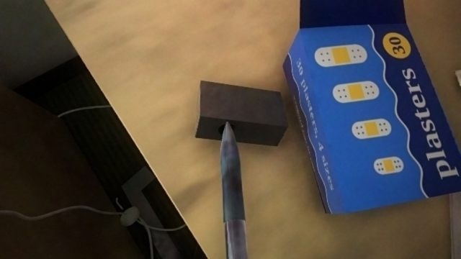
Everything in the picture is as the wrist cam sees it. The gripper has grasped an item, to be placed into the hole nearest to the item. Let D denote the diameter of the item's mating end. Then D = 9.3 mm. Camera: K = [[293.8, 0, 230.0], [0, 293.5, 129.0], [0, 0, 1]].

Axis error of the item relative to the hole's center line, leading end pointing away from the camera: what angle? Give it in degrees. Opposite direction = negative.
-14

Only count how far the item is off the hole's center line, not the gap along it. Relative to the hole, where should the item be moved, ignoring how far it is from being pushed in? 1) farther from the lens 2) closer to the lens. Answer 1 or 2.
1

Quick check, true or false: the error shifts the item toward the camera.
True
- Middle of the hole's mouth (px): [227, 130]
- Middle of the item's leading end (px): [227, 122]
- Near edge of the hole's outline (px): [227, 123]
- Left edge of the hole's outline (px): [218, 130]
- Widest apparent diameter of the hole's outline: 18 px
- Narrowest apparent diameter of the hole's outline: 12 px
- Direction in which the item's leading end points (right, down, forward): [-0.07, -0.89, 0.46]
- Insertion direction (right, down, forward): [-0.05, -0.75, 0.66]

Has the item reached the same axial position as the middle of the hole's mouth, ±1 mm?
Yes
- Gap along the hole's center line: 0.8 mm
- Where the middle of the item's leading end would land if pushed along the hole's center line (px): [227, 121]
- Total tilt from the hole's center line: 14°
